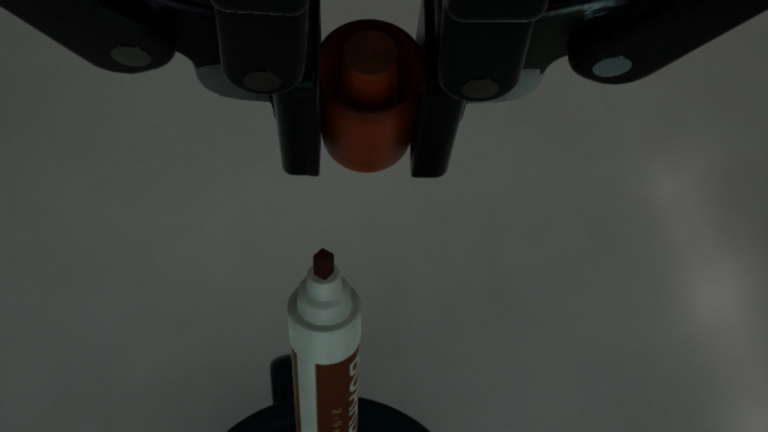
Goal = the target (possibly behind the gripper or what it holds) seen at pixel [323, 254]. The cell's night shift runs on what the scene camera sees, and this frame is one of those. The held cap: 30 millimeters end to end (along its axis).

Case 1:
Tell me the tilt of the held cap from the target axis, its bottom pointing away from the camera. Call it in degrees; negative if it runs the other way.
26

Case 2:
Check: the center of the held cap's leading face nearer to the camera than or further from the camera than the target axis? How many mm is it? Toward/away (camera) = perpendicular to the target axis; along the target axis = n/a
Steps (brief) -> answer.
Bottom at [366, 132], target at [323, 254]
Gap along the axis ≈ 34.8 mm
Pushed straight on, it lands at [363, 254]
Its miss has a component of 0.5 px further from the camera
Scale that way ≈ 3.1 px/mm
Offset = 0.5 / 3.1 = 0.2 mm
Final answer: 0.2 mm further

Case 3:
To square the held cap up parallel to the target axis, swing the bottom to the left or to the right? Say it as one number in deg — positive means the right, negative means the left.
0
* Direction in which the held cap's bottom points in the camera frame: [-0.04, 0.36, 0.93]
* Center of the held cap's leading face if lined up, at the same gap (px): [321, 132]
